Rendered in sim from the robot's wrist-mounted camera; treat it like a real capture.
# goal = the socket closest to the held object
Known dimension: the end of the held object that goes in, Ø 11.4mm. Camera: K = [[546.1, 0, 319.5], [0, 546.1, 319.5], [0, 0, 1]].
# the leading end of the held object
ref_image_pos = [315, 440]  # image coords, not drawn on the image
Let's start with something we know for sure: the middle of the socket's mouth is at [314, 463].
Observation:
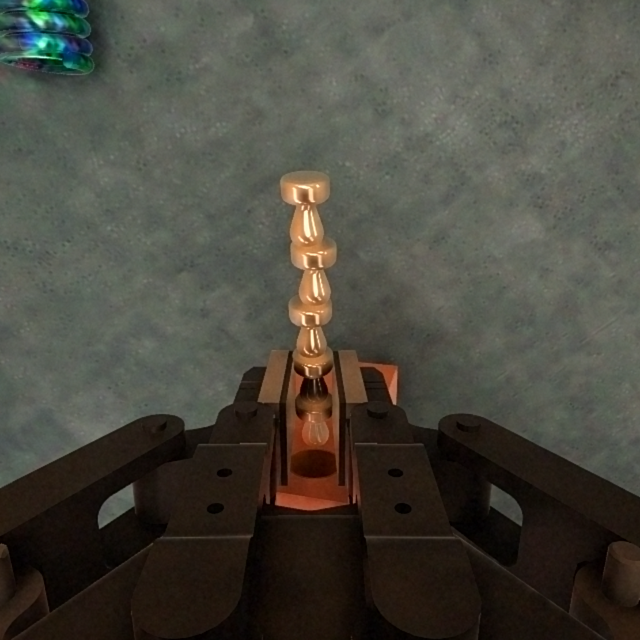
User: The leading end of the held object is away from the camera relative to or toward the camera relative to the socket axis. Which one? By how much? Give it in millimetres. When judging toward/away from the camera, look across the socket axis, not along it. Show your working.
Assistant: Leading end at [315, 440], socket at [314, 463]
Gap along the axis ≈ 5.9 mm
Pushed straight in, it lands at [315, 456]
Its miss has a component of 6.4 px away from the camera
Scale that way ≈ 1.75 px/mm
Offset = 6.4 / 1.75 = 3.7 mm
Final answer: away, 3.7 mm
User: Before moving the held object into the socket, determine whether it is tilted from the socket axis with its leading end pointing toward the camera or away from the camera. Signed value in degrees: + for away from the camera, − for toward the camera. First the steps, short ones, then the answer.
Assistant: If it were straight, the held object would be seen about 60° from end-on
It's seen about 46° from end-on
Its tail end leans 60 - 46 = 14° toward the camera, so its leading end points away from the camera
Final answer: 14
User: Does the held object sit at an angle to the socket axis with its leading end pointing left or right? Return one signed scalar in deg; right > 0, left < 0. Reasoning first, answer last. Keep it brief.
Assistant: Leading end at [315, 440]
50 mm back along its center line: [310, 299]
If it were straight, that would be at [314, 282]
The difference has a component of 3.9 px left
At about 3.67 px/mm, that's 3.9 / 3.67 = 1.1 mm
Its tail end leans asin(1.1 / 50) = 1° that way, so its leading end points right
Final answer: 1
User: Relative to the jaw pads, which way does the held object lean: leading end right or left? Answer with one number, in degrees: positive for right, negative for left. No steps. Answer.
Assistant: 1
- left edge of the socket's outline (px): [289, 463]
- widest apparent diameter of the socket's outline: 51 px
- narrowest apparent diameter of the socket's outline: 28 px
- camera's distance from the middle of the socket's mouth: 17.3 cm
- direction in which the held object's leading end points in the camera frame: [0.02, 0.85, 0.52]
